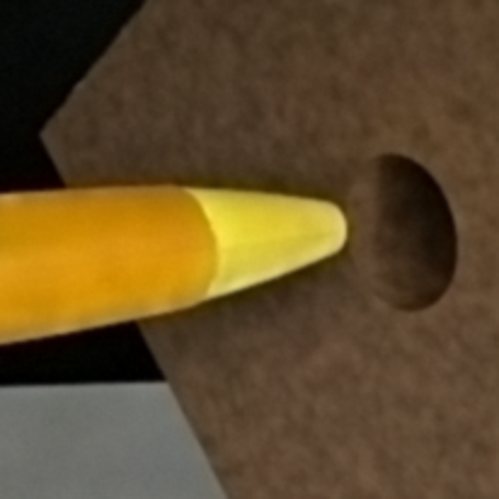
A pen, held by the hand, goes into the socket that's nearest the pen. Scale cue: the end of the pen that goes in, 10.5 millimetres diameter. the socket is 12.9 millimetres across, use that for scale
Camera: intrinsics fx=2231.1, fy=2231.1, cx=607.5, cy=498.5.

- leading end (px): (330, 227)
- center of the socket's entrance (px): (400, 233)
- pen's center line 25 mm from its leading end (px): (76, 259)
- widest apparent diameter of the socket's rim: 161 px
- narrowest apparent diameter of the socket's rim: 108 px
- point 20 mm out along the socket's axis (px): (208, 278)
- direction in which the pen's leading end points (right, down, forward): [0.66, -0.18, 0.73]
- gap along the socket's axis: 0.0028 m
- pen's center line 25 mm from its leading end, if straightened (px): (80, 284)
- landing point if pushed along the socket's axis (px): (355, 221)
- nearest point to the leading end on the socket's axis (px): (375, 239)

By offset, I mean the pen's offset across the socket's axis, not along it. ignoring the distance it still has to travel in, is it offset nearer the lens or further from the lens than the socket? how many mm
further from the lens, 4.9 mm

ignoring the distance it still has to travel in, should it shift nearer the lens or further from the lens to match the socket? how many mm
nearer the lens, 4.9 mm

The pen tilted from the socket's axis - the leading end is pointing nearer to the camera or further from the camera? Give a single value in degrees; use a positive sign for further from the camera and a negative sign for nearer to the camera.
0

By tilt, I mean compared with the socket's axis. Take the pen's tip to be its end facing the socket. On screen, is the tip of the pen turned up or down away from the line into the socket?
down

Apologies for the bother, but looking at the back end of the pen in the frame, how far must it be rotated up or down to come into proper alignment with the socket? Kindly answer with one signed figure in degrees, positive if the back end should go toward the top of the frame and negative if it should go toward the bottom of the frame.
-4°
